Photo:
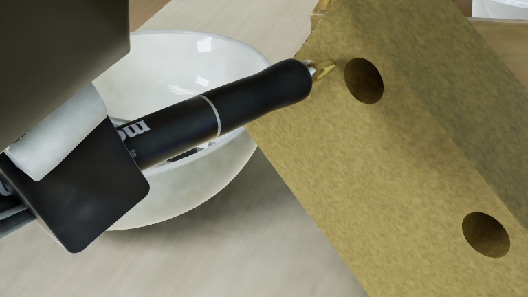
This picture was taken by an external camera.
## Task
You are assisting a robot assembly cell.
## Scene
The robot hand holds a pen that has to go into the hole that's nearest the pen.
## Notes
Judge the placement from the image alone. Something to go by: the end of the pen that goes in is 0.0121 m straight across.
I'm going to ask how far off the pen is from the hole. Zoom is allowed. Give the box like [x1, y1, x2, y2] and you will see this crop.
[210, 0, 420, 210]
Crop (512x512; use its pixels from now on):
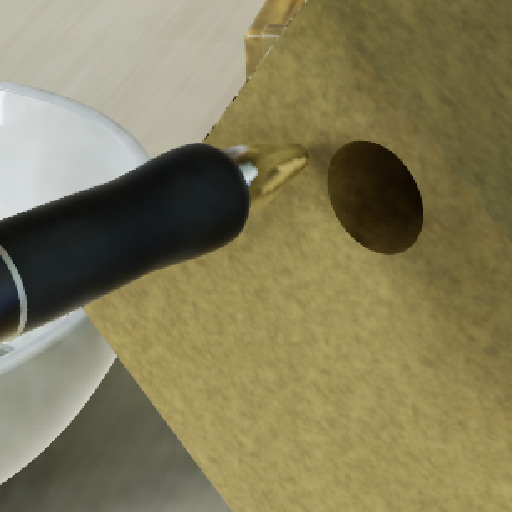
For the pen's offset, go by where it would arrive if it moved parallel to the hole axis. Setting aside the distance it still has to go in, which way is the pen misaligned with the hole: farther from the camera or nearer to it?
Farther
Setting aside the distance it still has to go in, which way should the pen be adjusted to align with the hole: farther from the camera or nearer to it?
Nearer
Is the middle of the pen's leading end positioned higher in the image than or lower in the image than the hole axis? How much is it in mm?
8.5 mm higher
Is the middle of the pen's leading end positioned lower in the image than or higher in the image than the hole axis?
Higher
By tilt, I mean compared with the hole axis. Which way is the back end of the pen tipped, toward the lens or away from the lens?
Toward the lens
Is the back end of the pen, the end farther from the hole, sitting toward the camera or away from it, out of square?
Toward the camera
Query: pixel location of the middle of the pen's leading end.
(301, 155)
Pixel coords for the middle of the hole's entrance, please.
(374, 198)
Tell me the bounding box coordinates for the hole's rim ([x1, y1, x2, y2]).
[327, 140, 423, 254]
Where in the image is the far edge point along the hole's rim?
(337, 217)
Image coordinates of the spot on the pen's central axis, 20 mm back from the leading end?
(178, 206)
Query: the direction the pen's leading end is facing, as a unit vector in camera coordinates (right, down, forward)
[0.73, -0.36, 0.58]
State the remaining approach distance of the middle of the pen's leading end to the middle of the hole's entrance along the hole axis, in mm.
2.1 mm
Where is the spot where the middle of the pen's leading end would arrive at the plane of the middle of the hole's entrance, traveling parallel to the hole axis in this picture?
(312, 148)
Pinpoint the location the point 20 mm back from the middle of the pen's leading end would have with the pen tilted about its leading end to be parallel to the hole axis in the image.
(180, 220)
